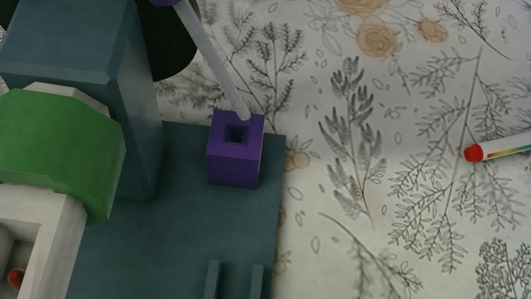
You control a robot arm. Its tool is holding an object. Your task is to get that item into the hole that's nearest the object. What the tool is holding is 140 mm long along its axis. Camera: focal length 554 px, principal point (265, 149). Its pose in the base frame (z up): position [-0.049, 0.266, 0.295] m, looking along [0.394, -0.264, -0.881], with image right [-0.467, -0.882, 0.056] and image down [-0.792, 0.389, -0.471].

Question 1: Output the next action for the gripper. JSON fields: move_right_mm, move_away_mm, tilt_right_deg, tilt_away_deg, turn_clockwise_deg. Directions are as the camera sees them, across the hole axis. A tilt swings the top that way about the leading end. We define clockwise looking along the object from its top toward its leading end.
{"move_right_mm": -4.4, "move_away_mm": 6.0, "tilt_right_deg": 18, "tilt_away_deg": 2, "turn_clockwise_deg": 0}
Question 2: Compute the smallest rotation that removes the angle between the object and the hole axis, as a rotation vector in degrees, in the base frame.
[16, -7, 0]
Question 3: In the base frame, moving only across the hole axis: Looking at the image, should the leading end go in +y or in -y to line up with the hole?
+y
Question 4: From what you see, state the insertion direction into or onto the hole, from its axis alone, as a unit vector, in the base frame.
[0.00, 0.00, -1.00]
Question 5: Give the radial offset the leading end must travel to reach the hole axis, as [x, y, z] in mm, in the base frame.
[7.3, 1.1, 0.0]
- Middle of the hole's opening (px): (236, 133)
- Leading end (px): (246, 117)
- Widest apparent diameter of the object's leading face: 11 px
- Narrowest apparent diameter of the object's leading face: 9 px
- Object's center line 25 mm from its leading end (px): (229, 87)
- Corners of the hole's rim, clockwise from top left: (226, 122), (248, 125), (246, 145), (223, 142)
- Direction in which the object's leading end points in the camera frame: [0.25, 0.43, 0.87]
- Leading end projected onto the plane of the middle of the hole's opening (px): (244, 144)
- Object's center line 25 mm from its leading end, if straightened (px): (247, 85)
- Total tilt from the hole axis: 18°
